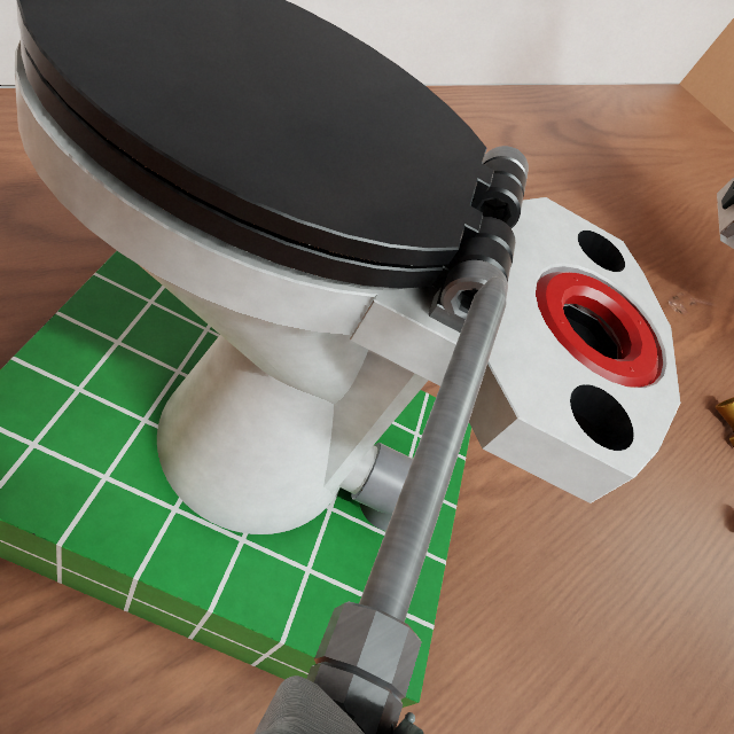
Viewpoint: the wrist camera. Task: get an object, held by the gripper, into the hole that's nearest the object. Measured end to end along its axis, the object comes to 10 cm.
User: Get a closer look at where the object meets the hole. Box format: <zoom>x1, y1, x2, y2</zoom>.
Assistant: <zoom>300, 30, 640, 370</zoom>
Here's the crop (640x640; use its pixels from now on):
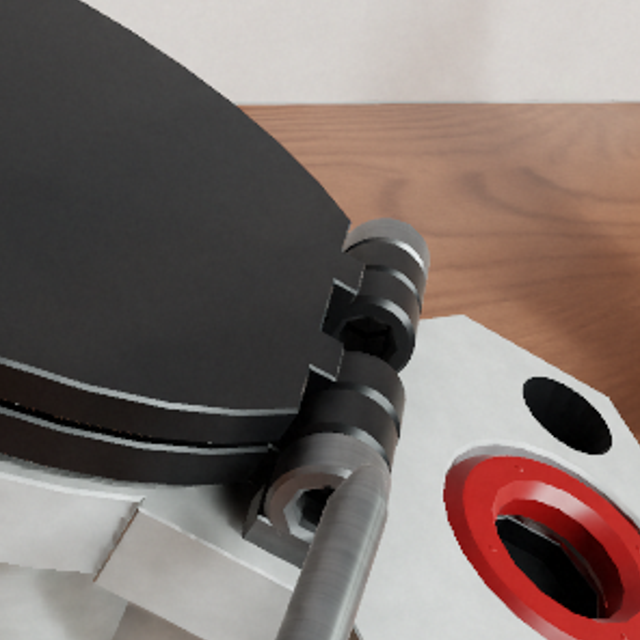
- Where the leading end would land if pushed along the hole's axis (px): (408, 283)
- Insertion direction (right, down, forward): [0.27, -0.70, 0.66]
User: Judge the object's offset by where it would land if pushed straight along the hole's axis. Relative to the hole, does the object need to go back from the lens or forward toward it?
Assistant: Back from the lens, 9 mm.
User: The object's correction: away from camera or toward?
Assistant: Away from the camera.
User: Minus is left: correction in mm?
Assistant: -4 mm
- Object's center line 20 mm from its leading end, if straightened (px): (343, 608)
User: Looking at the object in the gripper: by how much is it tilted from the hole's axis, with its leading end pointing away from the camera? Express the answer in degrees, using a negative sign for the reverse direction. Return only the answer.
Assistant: -5
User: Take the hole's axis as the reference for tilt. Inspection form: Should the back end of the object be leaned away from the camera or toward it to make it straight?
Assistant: The back end should be leaned 5° toward the camera.
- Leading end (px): (371, 470)
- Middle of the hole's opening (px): (363, 343)
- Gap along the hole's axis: 38 mm
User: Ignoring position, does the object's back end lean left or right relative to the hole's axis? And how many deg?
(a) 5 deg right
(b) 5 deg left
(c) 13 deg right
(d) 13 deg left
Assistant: b
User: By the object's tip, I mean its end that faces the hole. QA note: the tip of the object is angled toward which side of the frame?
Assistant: Right
